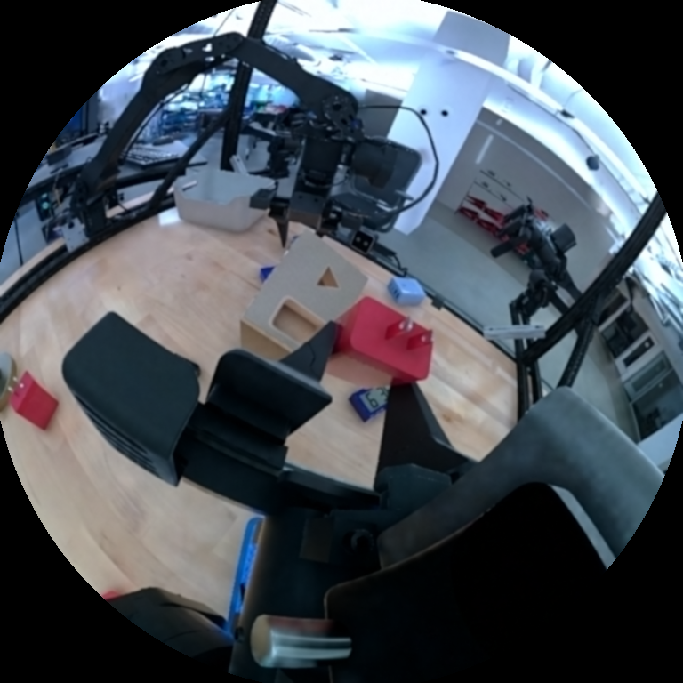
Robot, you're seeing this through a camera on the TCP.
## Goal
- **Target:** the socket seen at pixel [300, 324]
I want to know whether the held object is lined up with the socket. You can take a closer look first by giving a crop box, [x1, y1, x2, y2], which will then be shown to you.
[190, 250, 440, 500]
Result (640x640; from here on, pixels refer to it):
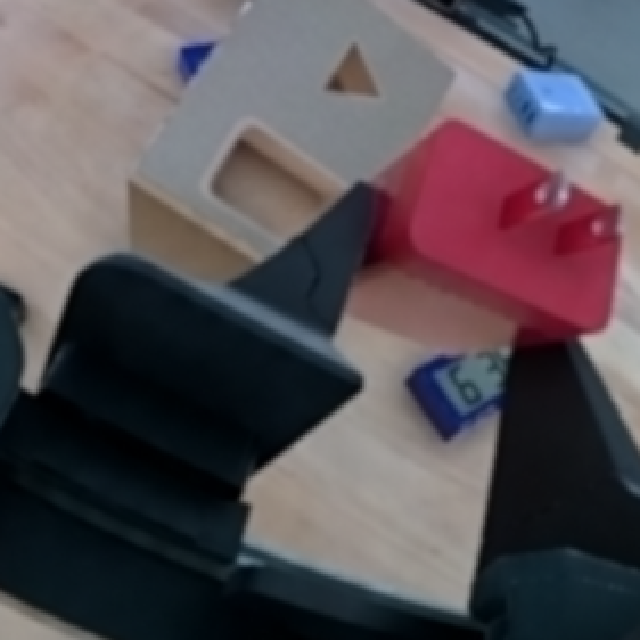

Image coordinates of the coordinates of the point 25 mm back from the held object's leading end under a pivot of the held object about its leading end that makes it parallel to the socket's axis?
[453, 290]

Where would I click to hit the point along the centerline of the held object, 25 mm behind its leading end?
[447, 262]

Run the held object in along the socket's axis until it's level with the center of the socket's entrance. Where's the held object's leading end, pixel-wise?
[305, 266]

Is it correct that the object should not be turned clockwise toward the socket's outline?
No

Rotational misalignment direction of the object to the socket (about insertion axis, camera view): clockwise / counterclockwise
counterclockwise

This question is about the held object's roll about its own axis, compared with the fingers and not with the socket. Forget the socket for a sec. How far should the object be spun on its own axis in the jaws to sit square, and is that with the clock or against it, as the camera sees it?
7 degrees with the clock

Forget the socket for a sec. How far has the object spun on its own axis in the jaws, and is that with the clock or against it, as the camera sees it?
7 degrees against the clock

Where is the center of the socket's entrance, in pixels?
[281, 192]

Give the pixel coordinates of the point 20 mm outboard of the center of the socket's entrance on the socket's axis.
[302, 188]

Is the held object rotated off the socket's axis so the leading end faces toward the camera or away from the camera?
Away

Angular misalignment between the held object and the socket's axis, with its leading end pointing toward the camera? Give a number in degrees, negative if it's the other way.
-3

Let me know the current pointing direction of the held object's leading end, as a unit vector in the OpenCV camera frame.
[-0.42, 0.24, 0.88]

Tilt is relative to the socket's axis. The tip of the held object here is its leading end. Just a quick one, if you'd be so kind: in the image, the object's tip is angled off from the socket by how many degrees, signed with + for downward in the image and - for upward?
+14°

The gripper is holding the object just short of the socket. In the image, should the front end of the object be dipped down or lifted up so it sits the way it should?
up

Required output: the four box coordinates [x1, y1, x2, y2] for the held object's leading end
[299, 198, 481, 360]

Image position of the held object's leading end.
[397, 281]

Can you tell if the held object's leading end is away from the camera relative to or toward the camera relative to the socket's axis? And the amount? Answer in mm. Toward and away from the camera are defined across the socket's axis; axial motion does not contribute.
9.1 mm away

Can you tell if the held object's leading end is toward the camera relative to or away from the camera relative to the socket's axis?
Away

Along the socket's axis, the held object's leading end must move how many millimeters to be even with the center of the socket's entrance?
65.9 mm
